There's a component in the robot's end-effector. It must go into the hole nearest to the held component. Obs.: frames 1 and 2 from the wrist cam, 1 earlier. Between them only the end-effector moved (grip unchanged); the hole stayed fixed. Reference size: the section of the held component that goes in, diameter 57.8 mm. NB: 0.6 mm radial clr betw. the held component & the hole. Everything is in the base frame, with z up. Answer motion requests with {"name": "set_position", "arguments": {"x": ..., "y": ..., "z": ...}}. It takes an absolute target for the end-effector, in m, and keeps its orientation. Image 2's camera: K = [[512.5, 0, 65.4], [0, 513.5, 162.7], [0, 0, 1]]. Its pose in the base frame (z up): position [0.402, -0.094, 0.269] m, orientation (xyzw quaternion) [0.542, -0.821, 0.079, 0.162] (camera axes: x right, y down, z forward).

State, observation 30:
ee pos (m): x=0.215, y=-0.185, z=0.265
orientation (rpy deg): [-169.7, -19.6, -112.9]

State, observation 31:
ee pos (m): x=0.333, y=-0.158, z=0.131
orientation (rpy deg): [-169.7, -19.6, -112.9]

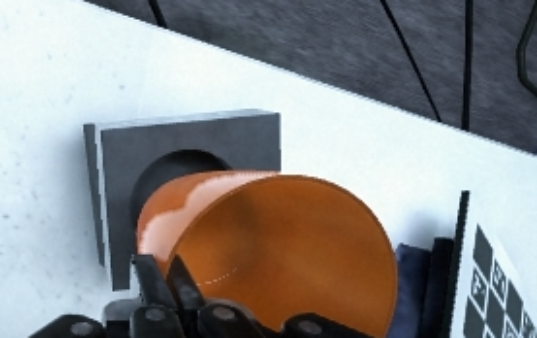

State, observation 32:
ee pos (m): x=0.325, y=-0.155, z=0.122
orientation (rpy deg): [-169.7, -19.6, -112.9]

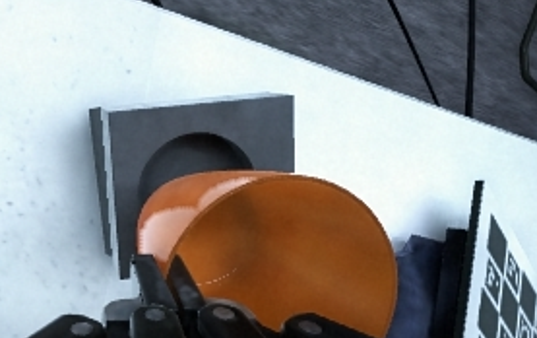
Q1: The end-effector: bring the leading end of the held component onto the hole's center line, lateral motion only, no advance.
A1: {"name": "set_position", "arguments": {"x": 0.333, "y": -0.167, "z": 0.126}}

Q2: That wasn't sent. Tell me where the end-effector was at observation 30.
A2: x=0.215, y=-0.185, z=0.265

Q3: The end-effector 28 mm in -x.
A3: {"name": "set_position", "arguments": {"x": 0.297, "y": -0.155, "z": 0.122}}
